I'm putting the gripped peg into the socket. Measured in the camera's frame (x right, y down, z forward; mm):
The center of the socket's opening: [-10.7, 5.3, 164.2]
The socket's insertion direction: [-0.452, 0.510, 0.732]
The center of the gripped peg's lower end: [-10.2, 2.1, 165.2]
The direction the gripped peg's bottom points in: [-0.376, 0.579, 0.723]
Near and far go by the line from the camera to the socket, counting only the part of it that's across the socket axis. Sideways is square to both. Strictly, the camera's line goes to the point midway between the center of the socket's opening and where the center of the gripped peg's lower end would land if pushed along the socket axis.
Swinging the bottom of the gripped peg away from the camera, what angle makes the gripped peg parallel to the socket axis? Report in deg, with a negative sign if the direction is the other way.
1
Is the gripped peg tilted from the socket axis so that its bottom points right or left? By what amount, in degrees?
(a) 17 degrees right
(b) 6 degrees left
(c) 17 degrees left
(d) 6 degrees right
d
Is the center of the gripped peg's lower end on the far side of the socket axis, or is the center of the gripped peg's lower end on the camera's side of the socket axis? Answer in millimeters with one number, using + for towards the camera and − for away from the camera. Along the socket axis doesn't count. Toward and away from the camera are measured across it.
-2.8
